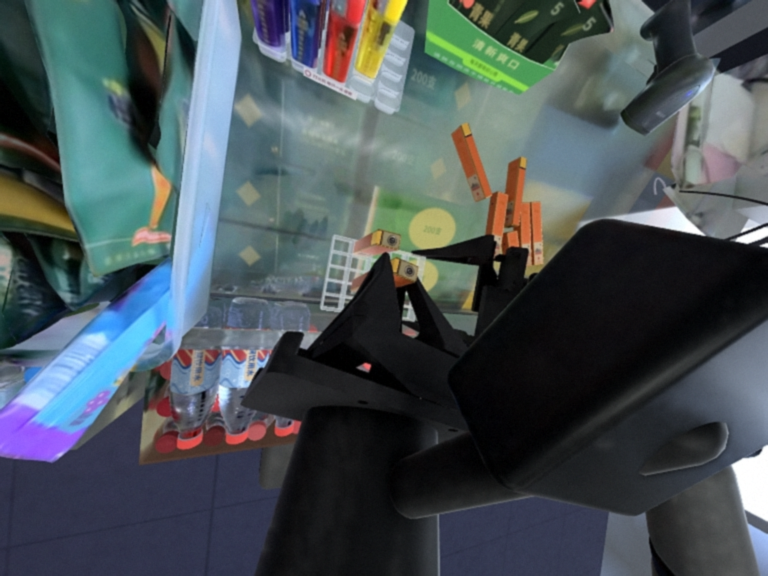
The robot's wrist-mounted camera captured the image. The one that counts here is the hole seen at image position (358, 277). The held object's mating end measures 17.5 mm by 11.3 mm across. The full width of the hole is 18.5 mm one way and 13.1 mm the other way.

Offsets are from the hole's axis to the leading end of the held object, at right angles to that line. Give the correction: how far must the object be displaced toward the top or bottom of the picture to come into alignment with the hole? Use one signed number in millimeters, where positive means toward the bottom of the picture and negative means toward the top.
-9.1 mm
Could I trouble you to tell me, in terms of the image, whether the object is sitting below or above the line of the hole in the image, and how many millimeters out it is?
Below, 9.1 mm
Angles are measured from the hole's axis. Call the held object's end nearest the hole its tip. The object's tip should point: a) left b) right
b
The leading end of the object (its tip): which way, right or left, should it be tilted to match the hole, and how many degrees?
Right, 6.9°
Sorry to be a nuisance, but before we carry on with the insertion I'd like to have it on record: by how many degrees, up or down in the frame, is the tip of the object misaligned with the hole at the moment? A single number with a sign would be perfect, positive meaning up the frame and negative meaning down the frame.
-11.1°
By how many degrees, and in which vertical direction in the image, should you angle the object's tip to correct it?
11.1° up
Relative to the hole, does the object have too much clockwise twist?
Yes.
